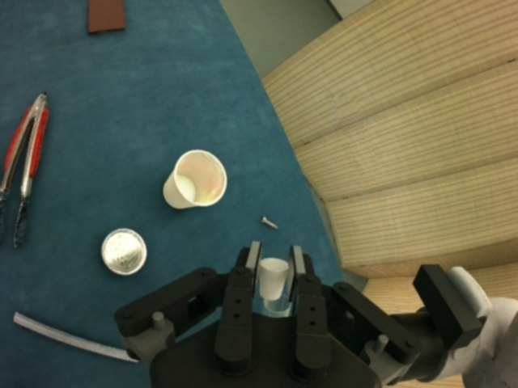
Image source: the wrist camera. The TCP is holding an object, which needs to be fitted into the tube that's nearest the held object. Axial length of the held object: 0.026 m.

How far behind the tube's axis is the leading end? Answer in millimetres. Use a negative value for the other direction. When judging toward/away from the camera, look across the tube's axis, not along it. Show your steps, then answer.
Leading end at (270, 295), tube at (277, 302)
Gap along the axis ≈ 6.1 mm
Pushed straight in, it lands at (269, 300)
Its miss has a component of 0.2 px away from the viewer
Scale that way ≈ 0.94 px/mm
Offset = 0.2 / 0.94 = 0.2 mm
Final answer: 0.2

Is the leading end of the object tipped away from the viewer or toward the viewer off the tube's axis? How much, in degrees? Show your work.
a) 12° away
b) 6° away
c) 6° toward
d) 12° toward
Leading end at (270, 295)
20 mm back along its center line: (273, 271)
If it were straight, that would be at (273, 274)
The difference has a component of 3.8 px away from the viewer
At about 0.91 px/mm, that's 3.8 / 0.91 = 4.2 mm
Its back end leans asin(4.2 / 20) = 12° that way, so its leading end points toward the viewer
Final answer: d
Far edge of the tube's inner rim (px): (278, 293)
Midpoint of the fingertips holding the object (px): (274, 260)
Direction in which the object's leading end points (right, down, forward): [-0.11, 0.98, 0.17]
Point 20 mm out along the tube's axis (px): (281, 282)
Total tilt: 12°
